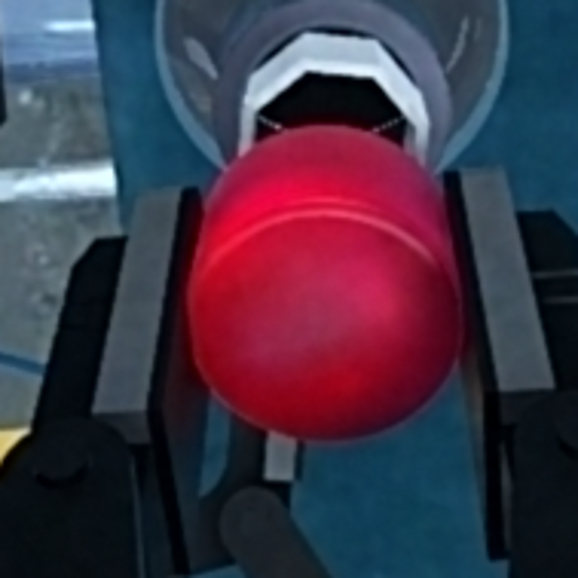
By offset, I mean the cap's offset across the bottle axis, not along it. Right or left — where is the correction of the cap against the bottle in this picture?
Right

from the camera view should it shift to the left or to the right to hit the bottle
to the right

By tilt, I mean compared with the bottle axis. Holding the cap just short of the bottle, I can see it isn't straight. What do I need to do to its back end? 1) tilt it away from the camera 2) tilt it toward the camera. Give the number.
2

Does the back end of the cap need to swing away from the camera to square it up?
No

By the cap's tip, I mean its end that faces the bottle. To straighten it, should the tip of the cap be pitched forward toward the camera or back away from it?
The tip should be pitched back away from the camera.

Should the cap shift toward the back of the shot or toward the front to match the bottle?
Toward the front
